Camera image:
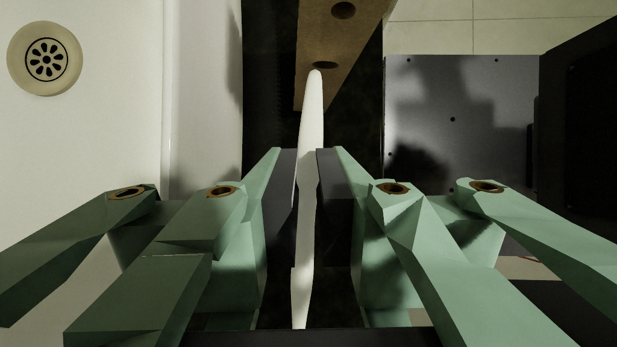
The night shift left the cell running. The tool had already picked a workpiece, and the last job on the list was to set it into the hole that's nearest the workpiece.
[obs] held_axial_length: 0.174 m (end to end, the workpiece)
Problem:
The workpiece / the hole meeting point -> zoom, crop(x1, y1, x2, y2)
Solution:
crop(250, 40, 370, 160)
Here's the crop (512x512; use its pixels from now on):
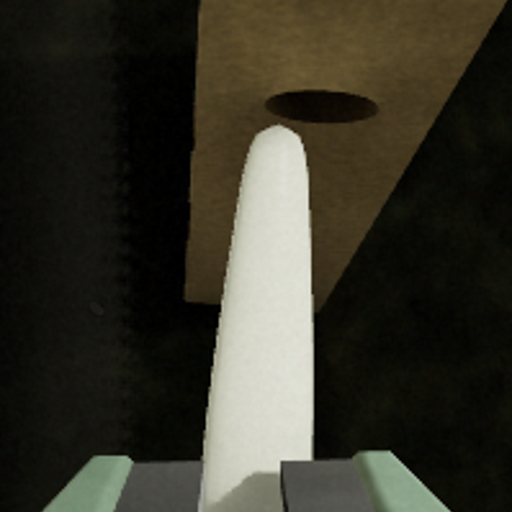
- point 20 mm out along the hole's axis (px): (310, 269)
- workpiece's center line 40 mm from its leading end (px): (258, 437)
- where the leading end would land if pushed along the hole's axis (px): (280, 104)
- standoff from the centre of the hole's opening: 2.8 mm
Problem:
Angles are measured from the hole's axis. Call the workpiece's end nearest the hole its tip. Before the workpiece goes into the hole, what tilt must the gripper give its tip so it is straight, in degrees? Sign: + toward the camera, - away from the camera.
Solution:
+11°
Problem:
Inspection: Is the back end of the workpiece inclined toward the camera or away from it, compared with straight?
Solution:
The back end is inclined 11° toward the camera.
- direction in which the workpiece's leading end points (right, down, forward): [0.06, -0.98, 0.19]
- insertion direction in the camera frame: [0.07, -1.00, 0.00]
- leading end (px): (278, 127)
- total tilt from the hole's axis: 11 degrees
